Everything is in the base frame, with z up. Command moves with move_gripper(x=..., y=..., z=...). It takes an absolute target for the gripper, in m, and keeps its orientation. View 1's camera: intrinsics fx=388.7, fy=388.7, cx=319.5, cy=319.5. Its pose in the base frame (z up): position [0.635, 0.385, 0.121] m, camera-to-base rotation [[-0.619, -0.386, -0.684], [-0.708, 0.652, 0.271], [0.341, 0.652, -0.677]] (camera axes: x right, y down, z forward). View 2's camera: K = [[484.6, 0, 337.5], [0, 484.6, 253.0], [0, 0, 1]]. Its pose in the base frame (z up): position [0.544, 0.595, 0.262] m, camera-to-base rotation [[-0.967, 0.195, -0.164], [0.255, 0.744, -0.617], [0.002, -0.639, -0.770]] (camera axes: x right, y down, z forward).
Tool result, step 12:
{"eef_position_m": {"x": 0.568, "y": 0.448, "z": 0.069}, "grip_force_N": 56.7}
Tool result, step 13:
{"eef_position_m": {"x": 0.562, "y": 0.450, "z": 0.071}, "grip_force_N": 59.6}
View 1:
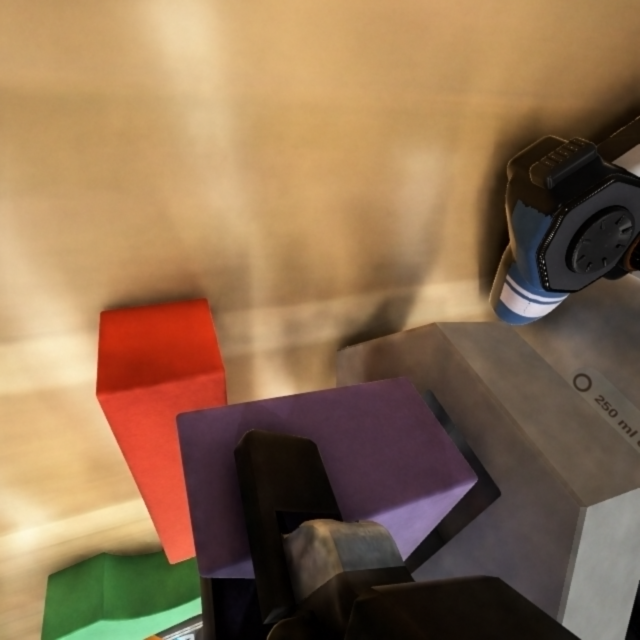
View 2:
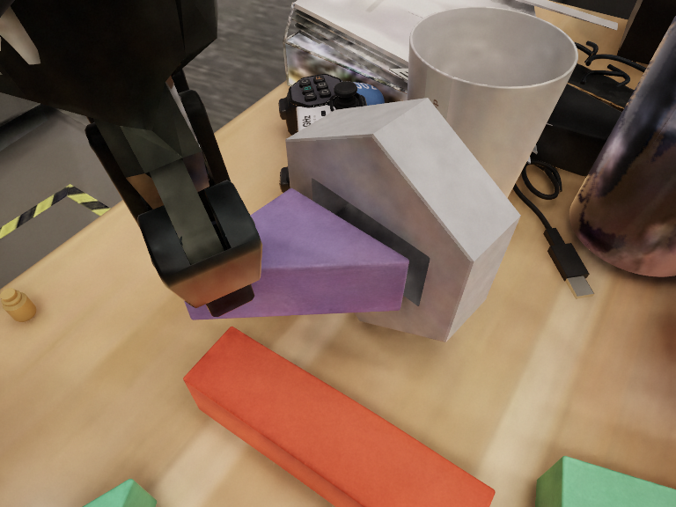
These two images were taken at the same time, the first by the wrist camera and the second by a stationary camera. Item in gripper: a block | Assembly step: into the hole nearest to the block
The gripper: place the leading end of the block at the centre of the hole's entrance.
move_gripper(x=0.552, y=0.451, z=0.074)

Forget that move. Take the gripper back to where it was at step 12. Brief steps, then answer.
Now at {"x": 0.562, "y": 0.450, "z": 0.071}
Move by {"x": 0.006, "y": -0.002, "z": -0.002}
x: 0.562 + 0.006 = 0.568
y: 0.450 - 0.002 = 0.448
z: 0.071 - 0.002 = 0.069
=> move_gripper(x=0.568, y=0.448, z=0.069)

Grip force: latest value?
59.6 N

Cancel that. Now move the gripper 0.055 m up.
move_gripper(x=0.562, y=0.450, z=0.126)
